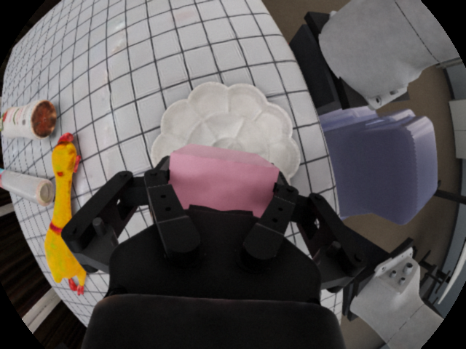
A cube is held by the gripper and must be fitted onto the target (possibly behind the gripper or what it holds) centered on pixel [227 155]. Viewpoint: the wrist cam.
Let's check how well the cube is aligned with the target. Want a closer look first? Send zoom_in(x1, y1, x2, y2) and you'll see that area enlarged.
zoom_in(80, 50, 360, 330)
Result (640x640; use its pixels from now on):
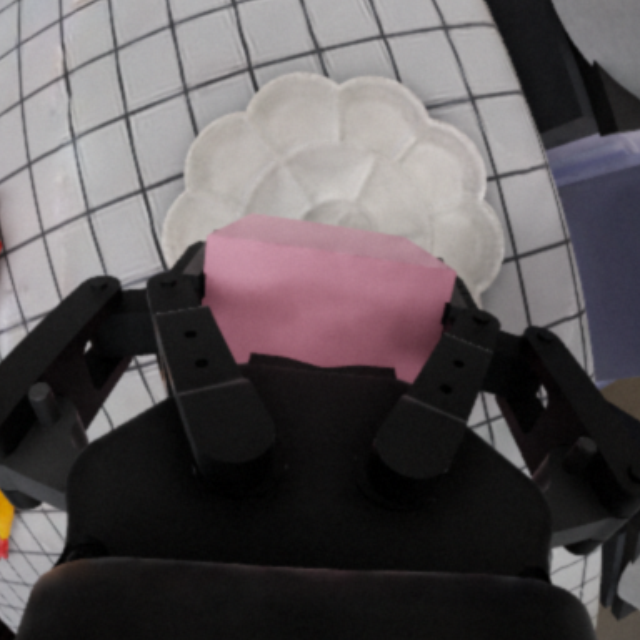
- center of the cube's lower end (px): (317,299)
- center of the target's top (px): (336,240)
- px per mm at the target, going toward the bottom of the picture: 2.0
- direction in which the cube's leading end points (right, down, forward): [-0.06, -0.25, 0.97]
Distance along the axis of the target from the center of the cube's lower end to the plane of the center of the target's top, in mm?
Hard to tell from nearly end-on: roughly 3 to 24 mm. A side view would help.
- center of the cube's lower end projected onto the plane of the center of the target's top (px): (317,294)
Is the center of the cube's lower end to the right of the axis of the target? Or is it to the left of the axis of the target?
left
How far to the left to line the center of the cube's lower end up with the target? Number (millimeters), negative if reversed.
-9.3
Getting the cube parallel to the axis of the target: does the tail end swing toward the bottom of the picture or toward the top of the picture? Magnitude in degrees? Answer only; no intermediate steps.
7 degrees up
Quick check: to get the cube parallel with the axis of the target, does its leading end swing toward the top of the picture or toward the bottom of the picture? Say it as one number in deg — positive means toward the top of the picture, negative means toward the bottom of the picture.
-7
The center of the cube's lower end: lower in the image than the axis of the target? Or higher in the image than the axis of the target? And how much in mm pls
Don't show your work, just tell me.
26.2 mm lower
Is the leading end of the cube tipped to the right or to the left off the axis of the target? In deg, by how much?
0 degrees
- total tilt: 7 degrees
